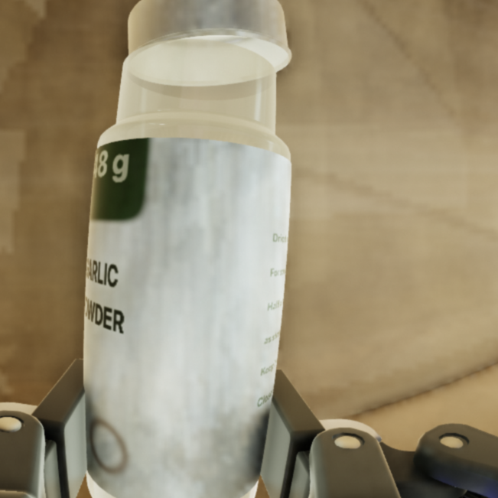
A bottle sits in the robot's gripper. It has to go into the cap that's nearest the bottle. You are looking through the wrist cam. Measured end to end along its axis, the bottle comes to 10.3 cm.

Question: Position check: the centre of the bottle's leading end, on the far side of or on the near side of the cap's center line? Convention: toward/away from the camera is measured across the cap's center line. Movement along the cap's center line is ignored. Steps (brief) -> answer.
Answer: Leading end at (199, 74), cap at (209, 64)
Gap along the axis ≈ 3.8 mm
Pushed straight in, it lands at (198, 59)
Its miss has a component of 5.1 px to the near side
Scale that way ≈ 1.3 px/mm
Offset = 5.1 / 1.3 = 3.9 mm
Final answer: near side
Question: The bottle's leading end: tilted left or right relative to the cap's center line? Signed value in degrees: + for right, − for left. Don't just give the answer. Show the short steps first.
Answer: Leading end at (199, 74)
50 mm back along its center line: (184, 291)
If it were straight, that would be at (210, 287)
The difference has a component of 25.3 px left
At about 4.38 px/mm, that's 25.3 / 4.38 = 5.8 mm
Its back end leans asin(5.8 / 50) = 7° that way, so its leading end points right
Final answer: +7
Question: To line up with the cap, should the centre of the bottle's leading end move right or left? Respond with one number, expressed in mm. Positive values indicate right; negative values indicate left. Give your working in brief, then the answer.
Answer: Leading end at (199, 74), cap at (209, 64)
Gap along the axis ≈ 3.8 mm
Pushed straight in, it lands at (198, 59)
Its miss has a component of 10.4 px left
Scale that way ≈ 4.15 px/mm
Offset = 10.4 / 4.15 = 2.5 mm
Final answer: +2.5
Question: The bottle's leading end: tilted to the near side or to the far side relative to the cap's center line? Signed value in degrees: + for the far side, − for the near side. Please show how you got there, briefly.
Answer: If it were straight, the bottle would be seen about 73° from end-on
It's seen about 67° from end-on
Its back end leans 73 - 67 = 6° to the near side, so its leading end points to the far side
Final answer: +6
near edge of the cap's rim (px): (208, 33)
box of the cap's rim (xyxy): [129, 33, 288, 84]
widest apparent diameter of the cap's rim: 160 px
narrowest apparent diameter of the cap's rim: 51 px
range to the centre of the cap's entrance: 9.9 cm
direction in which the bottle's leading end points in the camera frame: [0.07, -1.00, 0.04]
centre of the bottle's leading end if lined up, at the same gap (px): (210, 78)
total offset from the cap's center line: 4.7 mm
